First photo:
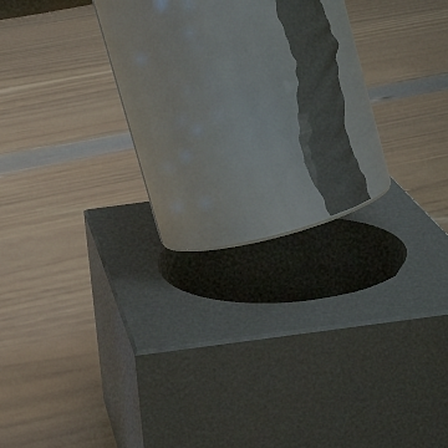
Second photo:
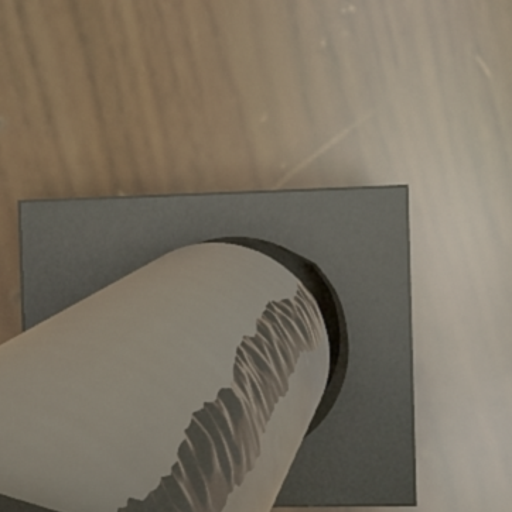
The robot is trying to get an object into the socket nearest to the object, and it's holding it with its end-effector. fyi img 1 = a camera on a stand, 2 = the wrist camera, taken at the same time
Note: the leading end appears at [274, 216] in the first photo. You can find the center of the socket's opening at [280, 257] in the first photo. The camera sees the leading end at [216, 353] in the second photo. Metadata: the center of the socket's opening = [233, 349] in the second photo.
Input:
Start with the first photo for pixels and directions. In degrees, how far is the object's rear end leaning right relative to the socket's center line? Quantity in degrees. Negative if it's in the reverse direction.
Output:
-11
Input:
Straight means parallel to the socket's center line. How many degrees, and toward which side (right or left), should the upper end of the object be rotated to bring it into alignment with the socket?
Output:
11° to the right
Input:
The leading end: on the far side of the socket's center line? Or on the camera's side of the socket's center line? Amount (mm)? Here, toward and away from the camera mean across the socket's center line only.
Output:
Far side, 3.1 mm
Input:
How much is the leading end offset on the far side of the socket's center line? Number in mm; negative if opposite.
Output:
+3.1
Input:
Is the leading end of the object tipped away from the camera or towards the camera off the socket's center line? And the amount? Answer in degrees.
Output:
Towards, 8°
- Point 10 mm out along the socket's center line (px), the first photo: [277, 208]
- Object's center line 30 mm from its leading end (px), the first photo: [233, 67]
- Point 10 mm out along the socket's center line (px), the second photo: [231, 353]
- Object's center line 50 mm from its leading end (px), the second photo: [144, 430]
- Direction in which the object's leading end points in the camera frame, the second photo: [0.27, -0.19, 0.95]
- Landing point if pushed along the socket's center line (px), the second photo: [219, 350]
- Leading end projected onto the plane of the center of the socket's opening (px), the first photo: [276, 251]
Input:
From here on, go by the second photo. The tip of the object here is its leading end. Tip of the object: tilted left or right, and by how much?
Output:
Right by 9°
